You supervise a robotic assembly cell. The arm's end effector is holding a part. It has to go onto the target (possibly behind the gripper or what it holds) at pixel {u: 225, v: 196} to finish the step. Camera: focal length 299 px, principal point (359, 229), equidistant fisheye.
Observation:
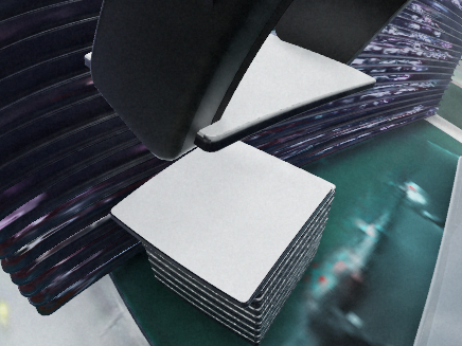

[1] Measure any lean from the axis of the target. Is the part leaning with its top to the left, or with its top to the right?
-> Top to the right

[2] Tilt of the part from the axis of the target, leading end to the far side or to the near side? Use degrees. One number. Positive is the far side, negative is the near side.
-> 2

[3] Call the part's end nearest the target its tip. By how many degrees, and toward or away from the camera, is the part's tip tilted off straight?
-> 2 degrees, away from the camera.

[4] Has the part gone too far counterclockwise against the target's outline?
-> No

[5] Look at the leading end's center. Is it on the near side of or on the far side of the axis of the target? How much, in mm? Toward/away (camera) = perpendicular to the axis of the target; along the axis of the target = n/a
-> 0.4 mm to the far side
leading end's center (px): (232, 64)
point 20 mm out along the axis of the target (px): (229, 129)
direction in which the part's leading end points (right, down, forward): [-0.35, 0.65, 0.67]
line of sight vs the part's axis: 71 degrees

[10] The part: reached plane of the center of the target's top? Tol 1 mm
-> no
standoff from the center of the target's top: 35.2 mm
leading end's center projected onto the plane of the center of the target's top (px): (221, 194)
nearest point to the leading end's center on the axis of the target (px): (236, 65)
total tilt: 2 degrees
